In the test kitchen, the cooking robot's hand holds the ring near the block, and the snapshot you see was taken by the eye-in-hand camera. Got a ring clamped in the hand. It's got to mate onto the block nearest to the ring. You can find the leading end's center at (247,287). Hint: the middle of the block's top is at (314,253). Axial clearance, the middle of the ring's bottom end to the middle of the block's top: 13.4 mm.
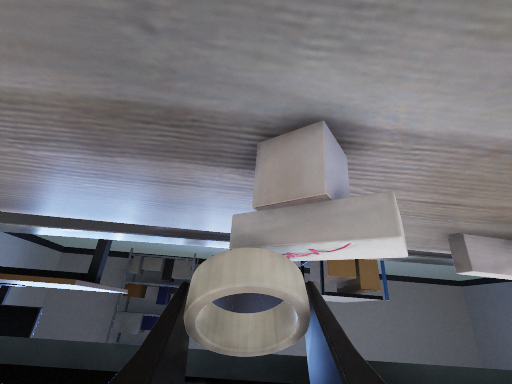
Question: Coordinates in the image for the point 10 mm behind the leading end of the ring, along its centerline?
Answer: (247,312)
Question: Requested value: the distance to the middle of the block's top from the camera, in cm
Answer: 10.3 cm
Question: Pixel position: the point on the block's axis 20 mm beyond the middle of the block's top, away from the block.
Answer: (316,311)
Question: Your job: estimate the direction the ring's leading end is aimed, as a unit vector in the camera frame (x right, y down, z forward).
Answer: [-0.03, -0.54, 0.84]
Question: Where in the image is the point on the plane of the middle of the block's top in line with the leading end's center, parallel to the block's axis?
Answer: (250,252)
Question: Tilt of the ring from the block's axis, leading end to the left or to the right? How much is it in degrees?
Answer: left, 8°
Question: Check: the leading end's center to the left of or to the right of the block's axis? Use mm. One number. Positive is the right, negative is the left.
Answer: -25
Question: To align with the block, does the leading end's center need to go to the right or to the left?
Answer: right
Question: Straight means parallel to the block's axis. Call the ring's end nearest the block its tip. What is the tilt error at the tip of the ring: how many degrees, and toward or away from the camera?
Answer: 32° away from the camera
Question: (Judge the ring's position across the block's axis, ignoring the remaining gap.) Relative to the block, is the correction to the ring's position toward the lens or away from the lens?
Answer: Toward the lens
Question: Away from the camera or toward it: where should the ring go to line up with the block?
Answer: Toward it
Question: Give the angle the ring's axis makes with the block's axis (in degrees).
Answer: 33°
